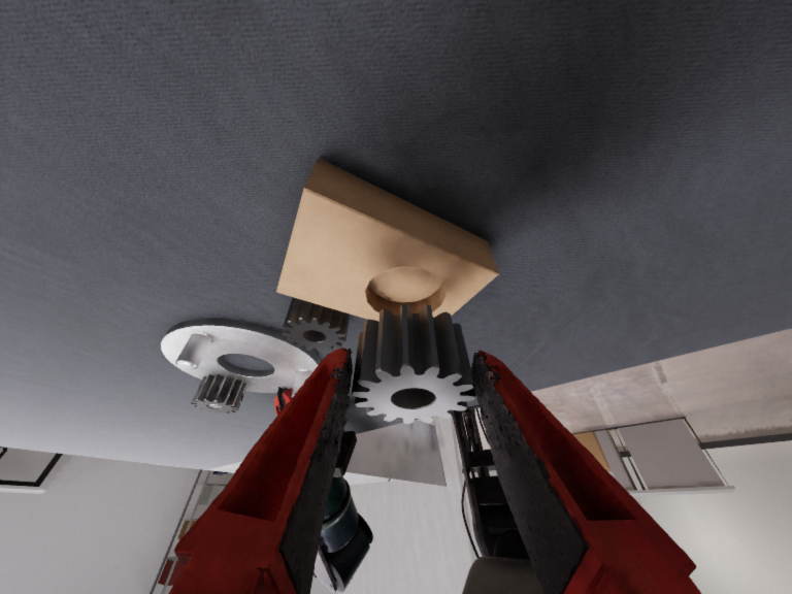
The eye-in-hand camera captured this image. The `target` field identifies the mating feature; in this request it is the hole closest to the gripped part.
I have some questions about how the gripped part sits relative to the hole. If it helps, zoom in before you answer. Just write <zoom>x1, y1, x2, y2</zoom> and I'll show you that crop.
<zoom>240, 180, 590, 530</zoom>
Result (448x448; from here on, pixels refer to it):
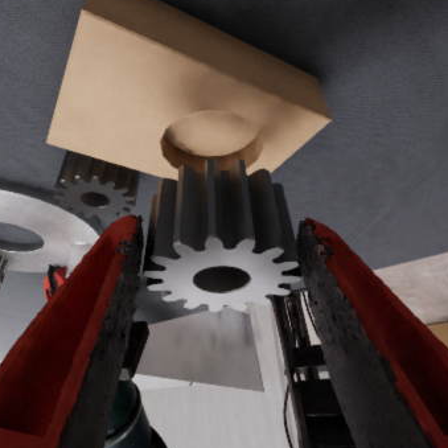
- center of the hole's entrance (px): (211, 147)
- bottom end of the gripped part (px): (218, 203)
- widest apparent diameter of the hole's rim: 102 px
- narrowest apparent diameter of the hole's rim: 67 px
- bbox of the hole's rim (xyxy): [160, 110, 263, 177]
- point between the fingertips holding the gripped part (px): (219, 222)
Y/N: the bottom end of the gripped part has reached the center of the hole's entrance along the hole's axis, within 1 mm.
no
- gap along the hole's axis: 36.7 mm
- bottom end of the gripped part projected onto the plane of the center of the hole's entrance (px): (215, 123)
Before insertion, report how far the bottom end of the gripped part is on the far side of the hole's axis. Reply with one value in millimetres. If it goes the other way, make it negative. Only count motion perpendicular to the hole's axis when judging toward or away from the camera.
-14.9
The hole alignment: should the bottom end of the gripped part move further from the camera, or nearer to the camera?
further
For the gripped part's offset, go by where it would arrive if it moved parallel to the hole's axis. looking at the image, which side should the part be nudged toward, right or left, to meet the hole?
left
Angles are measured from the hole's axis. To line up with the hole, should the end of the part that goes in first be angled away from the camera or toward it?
toward
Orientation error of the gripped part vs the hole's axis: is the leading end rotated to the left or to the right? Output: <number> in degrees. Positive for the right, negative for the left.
0
